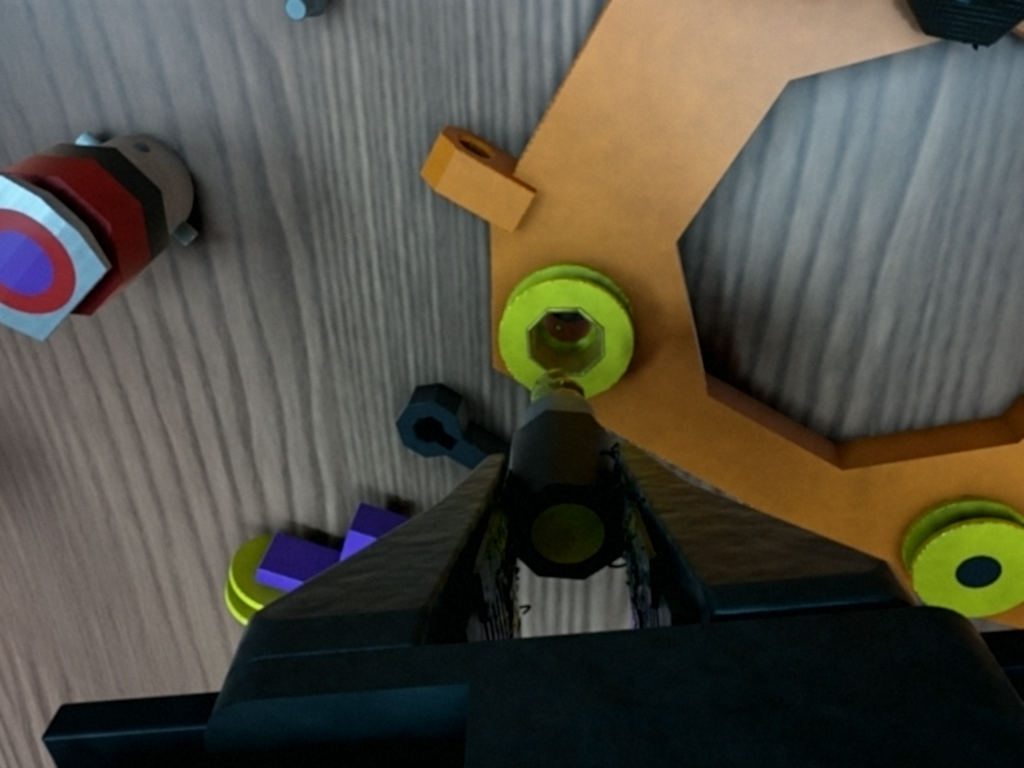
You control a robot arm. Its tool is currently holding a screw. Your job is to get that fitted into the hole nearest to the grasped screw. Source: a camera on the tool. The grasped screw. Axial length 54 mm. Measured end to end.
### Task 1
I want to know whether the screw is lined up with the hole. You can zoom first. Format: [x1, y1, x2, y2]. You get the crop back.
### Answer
[410, 240, 720, 550]
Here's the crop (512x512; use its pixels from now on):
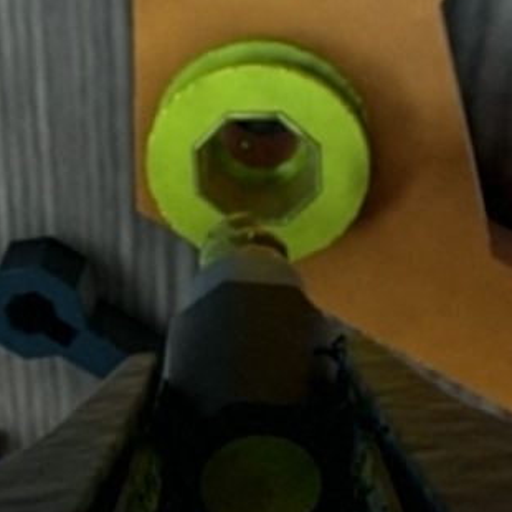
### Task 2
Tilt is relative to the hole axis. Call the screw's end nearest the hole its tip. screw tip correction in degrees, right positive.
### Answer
6.1
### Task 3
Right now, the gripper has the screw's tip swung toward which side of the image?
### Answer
Left
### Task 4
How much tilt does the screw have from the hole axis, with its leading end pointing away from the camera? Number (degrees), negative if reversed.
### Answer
3.4
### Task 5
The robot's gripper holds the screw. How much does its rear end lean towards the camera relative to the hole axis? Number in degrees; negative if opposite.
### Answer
3.4
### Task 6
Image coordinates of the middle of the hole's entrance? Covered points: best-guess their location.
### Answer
(257, 170)
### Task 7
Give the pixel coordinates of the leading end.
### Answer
(243, 248)
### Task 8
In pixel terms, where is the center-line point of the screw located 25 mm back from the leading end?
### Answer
(250, 343)
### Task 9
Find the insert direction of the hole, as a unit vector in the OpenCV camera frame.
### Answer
[0.12, -0.50, 0.86]
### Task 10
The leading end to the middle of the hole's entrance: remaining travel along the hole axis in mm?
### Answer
23.3 mm
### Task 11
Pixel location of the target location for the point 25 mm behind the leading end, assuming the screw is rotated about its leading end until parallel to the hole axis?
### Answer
(227, 350)
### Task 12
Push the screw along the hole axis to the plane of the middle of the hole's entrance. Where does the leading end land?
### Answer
(255, 170)
